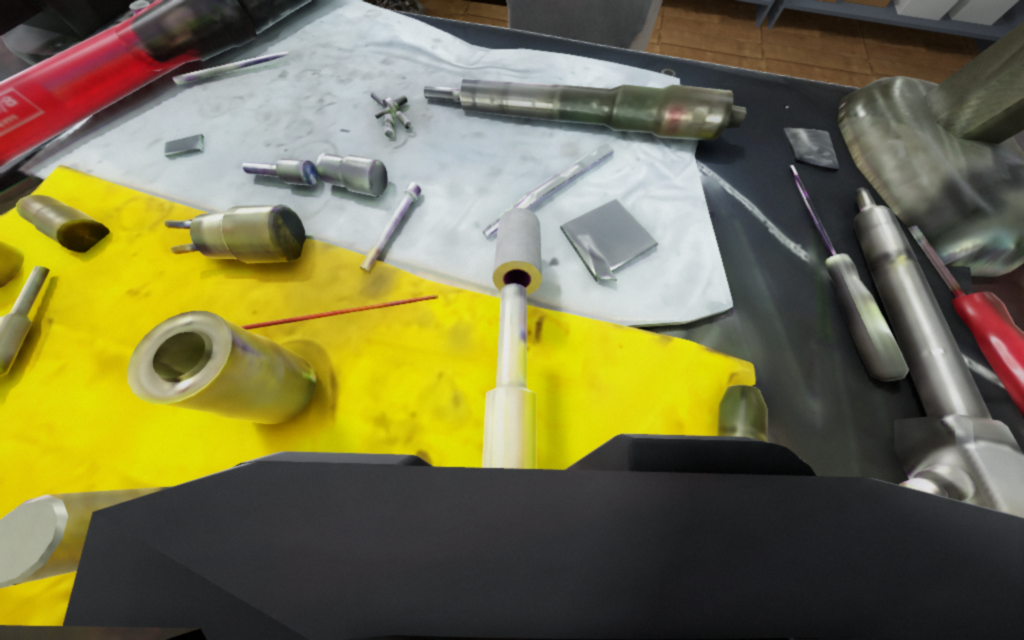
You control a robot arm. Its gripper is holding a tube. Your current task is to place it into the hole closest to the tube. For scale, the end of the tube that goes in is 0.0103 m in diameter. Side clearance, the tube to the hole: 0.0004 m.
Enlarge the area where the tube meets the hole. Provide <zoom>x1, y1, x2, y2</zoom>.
<zoom>420, 210, 600, 390</zoom>
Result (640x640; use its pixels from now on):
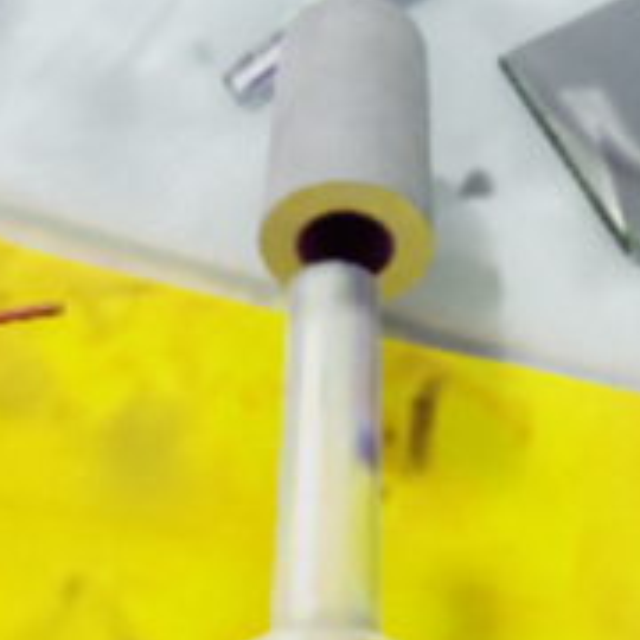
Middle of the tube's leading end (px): (334, 281)
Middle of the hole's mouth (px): (345, 247)
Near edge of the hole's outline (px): (346, 212)
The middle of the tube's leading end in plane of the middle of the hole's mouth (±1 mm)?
No
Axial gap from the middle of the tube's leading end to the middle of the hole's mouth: 10.7 mm
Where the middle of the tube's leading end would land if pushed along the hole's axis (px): (337, 216)
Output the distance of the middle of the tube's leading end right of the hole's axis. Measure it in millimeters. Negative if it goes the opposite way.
-1.1
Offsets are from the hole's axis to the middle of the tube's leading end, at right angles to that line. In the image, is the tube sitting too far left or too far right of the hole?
Left
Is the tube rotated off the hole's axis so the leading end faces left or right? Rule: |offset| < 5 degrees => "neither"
neither
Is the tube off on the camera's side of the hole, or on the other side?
the camera's side
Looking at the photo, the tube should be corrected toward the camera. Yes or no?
No
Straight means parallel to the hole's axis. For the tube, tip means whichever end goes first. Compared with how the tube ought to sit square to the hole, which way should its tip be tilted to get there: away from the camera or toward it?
Away from the camera
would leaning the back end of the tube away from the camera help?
no
